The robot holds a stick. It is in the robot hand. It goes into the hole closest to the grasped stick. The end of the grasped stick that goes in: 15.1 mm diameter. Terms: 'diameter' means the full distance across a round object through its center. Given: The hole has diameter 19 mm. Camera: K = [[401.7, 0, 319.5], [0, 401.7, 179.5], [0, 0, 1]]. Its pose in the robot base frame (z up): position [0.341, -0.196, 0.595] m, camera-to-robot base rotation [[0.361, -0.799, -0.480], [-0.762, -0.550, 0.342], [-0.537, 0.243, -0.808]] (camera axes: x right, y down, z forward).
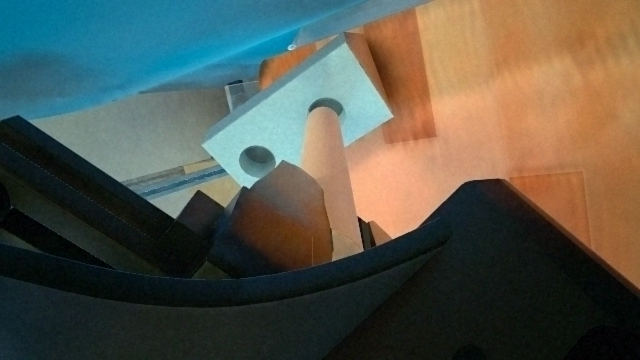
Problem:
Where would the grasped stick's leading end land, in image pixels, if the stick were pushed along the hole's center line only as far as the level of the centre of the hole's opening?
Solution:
(322,112)
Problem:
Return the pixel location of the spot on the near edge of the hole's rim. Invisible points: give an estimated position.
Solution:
(325,97)
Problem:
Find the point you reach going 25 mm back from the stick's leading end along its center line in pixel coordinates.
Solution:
(323,137)
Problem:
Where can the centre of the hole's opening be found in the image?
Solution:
(326,116)
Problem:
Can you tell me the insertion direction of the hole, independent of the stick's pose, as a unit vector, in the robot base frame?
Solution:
[0.00, 0.59, -0.81]
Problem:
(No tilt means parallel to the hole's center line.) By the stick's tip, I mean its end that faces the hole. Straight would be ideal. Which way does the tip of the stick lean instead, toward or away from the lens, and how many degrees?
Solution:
Away from the lens, 10°
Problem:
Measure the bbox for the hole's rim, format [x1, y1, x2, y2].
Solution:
[306, 97, 345, 134]
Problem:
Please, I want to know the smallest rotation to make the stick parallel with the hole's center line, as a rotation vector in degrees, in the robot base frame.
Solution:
[4, -7, -5]
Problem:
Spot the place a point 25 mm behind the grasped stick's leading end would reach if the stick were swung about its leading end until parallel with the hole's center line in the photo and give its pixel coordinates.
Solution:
(324,147)
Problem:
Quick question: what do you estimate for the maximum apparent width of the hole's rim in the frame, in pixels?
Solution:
39
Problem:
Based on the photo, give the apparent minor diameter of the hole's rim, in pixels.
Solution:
36
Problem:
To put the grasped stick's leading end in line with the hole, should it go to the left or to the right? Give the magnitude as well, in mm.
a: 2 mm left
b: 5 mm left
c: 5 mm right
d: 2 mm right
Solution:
d
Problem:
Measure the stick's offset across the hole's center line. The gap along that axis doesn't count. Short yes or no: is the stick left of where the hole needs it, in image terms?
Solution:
Yes
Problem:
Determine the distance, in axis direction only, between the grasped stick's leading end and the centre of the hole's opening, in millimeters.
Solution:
12
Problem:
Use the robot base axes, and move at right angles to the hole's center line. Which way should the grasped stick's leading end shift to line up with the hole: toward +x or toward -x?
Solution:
-x
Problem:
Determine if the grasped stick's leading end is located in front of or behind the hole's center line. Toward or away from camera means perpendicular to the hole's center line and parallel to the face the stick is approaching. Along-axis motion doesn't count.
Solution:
In front
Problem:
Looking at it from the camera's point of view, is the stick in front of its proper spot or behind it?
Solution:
front
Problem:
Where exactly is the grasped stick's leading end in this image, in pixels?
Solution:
(323,122)
